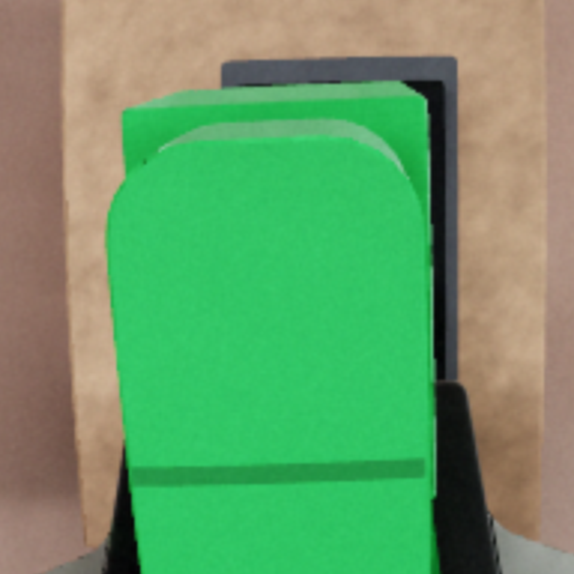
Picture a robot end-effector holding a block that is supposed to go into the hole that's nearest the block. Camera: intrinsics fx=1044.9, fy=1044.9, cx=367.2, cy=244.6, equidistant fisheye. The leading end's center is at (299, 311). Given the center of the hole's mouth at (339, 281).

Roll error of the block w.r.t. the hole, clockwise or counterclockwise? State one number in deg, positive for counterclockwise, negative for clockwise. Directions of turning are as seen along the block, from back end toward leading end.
1
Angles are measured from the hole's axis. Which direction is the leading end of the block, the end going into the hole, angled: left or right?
left
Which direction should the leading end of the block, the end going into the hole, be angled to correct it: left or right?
right
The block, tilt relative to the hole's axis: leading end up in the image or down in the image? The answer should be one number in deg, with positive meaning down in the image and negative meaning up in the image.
-6
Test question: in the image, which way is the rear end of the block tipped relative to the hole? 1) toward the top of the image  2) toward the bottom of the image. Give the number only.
2
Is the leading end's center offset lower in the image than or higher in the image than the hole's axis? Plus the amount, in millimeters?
Higher, 0.1 mm
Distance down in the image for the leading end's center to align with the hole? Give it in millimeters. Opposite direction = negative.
0.1
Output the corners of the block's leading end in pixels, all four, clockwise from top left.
(173, 91), (404, 80), (415, 510), (206, 517)
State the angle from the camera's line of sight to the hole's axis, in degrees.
12°
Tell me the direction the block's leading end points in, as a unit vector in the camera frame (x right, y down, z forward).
[-0.03, -0.19, 0.98]
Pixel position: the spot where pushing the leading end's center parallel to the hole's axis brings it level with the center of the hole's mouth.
(338, 281)
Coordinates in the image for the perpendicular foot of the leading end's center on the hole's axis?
(299, 312)
